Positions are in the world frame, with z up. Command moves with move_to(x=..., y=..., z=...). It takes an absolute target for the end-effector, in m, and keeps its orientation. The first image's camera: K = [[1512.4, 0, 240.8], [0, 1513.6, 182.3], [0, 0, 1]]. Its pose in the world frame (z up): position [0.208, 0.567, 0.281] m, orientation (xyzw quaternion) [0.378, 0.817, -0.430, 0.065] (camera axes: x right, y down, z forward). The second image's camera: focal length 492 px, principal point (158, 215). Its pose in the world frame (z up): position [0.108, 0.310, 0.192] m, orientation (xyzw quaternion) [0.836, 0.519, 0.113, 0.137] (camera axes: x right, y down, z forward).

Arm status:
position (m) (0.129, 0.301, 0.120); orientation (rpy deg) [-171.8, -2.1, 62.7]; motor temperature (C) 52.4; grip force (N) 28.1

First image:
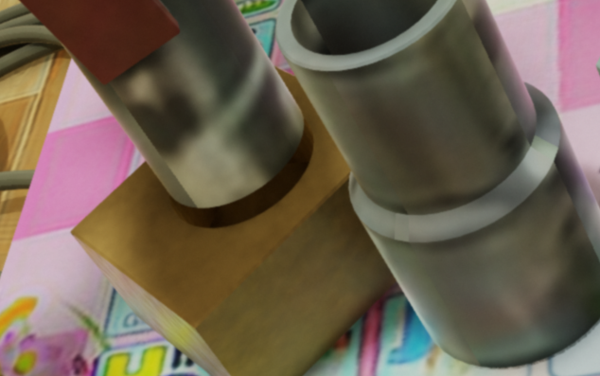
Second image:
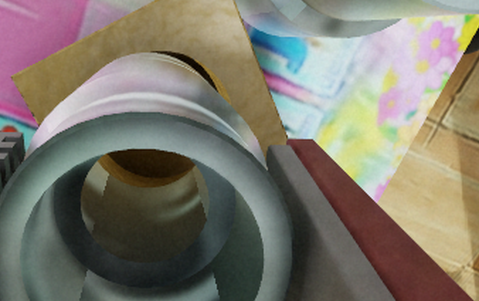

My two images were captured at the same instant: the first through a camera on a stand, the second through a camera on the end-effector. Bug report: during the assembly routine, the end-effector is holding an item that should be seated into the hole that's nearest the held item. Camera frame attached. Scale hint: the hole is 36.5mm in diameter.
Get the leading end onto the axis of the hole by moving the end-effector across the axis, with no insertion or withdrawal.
move_to(x=0.131, y=0.304, z=0.120)
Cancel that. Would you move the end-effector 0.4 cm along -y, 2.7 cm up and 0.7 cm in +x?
move_to(x=0.136, y=0.297, z=0.147)
